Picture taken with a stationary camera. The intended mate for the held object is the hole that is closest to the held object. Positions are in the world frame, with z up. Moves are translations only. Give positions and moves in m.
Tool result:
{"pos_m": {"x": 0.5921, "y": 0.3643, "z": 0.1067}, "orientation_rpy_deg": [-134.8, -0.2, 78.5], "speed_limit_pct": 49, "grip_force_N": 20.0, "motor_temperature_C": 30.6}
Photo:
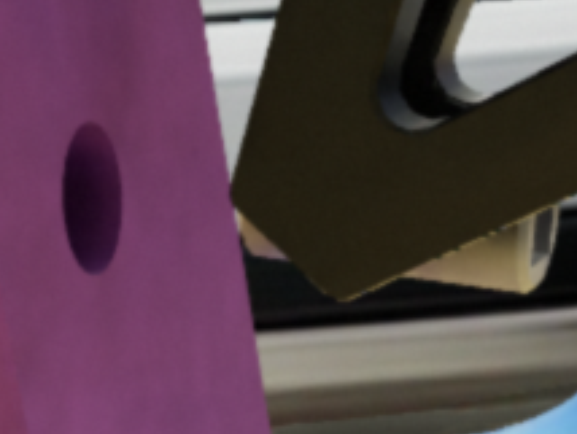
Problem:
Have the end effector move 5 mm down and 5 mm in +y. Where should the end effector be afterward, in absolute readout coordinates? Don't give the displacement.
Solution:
{"x": 0.5921, "y": 0.3693, "z": 0.1017}
